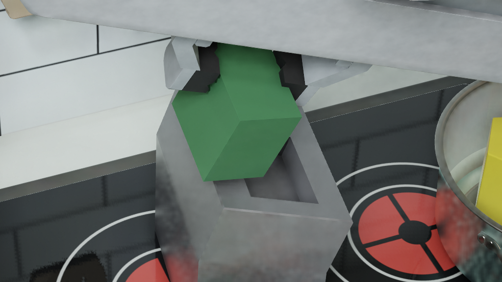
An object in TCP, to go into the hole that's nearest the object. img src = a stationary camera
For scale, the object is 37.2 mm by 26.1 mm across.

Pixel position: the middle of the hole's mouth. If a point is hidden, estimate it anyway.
[271, 165]
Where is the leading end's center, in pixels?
[217, 140]
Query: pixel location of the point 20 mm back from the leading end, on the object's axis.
[236, 107]
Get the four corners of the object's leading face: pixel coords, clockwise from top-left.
[171, 103], [230, 100], [263, 176], [203, 181]
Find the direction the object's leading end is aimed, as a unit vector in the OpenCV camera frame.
[-0.37, 0.60, 0.71]
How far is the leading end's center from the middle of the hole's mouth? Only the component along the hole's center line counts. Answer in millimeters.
10 mm
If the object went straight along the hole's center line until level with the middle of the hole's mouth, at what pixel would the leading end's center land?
[208, 160]
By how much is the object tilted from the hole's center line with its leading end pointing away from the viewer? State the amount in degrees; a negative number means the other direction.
12
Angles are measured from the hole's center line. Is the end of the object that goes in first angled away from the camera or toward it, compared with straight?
away
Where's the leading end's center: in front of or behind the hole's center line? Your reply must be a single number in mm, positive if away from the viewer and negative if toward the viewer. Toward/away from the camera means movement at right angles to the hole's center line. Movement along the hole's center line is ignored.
-15
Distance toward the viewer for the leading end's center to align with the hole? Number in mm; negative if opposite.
-15
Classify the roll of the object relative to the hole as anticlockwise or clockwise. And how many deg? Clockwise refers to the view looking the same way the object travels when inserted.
Anticlockwise, 11 degrees
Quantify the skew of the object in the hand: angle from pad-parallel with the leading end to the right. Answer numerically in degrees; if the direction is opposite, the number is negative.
0
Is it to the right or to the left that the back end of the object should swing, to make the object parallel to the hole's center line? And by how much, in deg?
Left, 5 degrees
